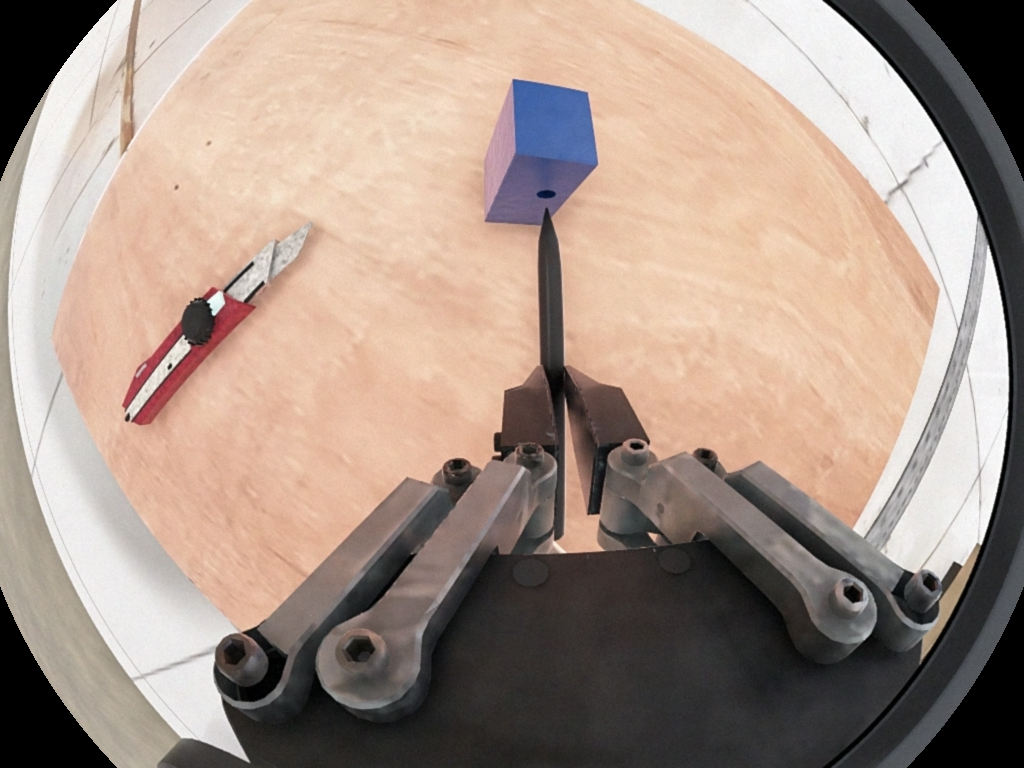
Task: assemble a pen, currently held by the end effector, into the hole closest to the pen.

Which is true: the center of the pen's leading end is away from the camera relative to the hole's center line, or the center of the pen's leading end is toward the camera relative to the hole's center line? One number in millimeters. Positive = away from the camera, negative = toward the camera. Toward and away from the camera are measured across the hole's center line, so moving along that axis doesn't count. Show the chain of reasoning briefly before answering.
Leading end at (546, 207), hole at (546, 194)
Gap along the axis ≈ 4.4 mm
Pushed straight in, it lands at (546, 197)
Its miss has a component of 3.5 px away from the camera
Scale that way ≈ 1.13 px/mm
Offset = 3.5 / 1.13 = 3.1 mm
Answer: 3.1
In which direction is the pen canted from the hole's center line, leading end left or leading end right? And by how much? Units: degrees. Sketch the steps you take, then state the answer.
Leading end at (546, 207)
50 mm back along its center line: (551, 337)
If it were straight, that would be at (552, 337)
The difference has a component of 1.1 px left
At about 2.8 px/mm, that's 1.1 / 2.8 = 0.4 mm
Its tail end leans asin(0.4 / 50) = 0° that way
Answer: 0 deg
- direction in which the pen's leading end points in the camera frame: [-0.02, -1.00, -0.03]
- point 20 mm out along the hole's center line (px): (549, 243)
